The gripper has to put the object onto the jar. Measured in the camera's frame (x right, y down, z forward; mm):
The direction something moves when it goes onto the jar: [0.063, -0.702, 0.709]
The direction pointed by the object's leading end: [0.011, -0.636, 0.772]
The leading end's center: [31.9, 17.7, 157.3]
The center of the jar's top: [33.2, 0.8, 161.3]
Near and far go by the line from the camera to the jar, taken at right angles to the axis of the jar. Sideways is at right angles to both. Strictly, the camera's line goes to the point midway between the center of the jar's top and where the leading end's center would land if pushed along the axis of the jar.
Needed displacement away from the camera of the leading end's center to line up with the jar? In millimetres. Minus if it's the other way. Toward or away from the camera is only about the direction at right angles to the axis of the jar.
-8.8
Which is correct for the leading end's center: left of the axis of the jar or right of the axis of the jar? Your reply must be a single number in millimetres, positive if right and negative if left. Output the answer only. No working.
-2.2
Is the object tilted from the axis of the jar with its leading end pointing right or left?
left
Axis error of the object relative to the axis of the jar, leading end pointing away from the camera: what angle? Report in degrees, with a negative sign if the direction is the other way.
+4
